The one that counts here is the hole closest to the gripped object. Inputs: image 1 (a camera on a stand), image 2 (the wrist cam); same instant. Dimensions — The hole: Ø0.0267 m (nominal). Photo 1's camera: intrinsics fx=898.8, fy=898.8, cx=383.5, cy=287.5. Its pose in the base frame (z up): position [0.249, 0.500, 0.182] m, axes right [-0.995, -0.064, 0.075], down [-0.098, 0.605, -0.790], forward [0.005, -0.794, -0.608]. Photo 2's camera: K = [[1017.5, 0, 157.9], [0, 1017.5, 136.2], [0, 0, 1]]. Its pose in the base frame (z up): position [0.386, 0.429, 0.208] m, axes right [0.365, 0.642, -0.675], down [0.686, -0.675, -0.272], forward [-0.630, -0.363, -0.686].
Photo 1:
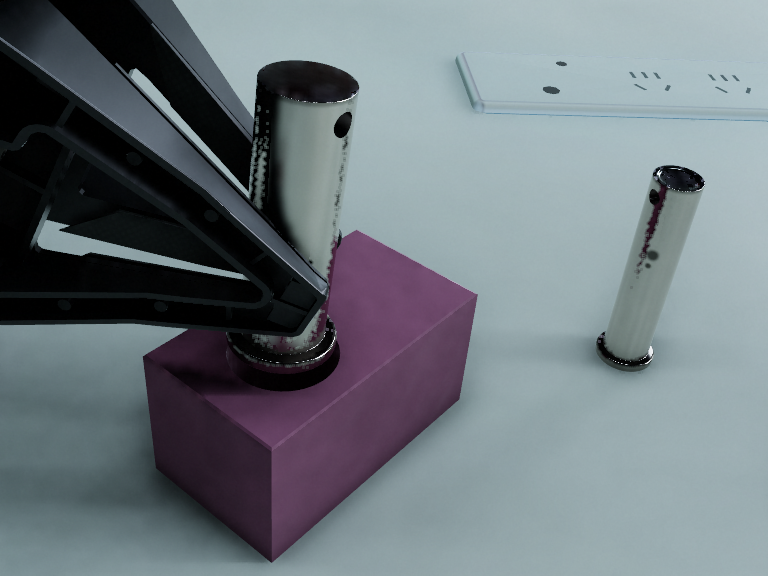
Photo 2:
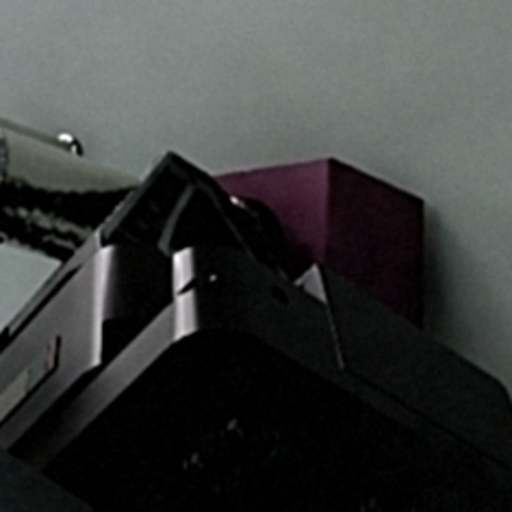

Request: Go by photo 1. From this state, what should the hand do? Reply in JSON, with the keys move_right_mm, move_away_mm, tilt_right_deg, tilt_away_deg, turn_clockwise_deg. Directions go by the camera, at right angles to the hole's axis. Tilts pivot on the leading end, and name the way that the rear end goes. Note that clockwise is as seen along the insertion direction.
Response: {"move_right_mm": 0.6, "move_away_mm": -0.4, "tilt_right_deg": -4, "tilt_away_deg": -2, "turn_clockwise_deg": 0}
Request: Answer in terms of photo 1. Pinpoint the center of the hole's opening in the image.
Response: (283, 351)
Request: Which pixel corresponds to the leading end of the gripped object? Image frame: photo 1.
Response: (281, 338)
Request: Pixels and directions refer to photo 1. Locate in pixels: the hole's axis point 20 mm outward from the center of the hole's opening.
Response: (284, 284)
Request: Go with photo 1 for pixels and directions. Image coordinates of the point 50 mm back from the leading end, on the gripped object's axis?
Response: (301, 147)
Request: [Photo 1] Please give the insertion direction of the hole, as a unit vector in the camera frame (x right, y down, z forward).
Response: [-0.08, 0.79, 0.61]
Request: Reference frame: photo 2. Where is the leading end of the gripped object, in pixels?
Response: (224, 257)
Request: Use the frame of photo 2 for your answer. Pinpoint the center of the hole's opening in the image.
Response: (234, 257)
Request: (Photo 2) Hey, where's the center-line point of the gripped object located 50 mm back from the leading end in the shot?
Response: (37, 197)
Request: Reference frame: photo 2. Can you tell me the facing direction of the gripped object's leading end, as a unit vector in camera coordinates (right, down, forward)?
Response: [0.72, 0.29, 0.62]
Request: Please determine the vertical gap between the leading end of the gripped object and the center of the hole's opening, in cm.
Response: 0.37 cm
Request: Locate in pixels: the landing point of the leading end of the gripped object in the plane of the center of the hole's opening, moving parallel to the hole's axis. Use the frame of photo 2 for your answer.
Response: (235, 261)
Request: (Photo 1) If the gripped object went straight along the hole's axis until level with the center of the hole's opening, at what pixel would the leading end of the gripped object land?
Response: (281, 350)
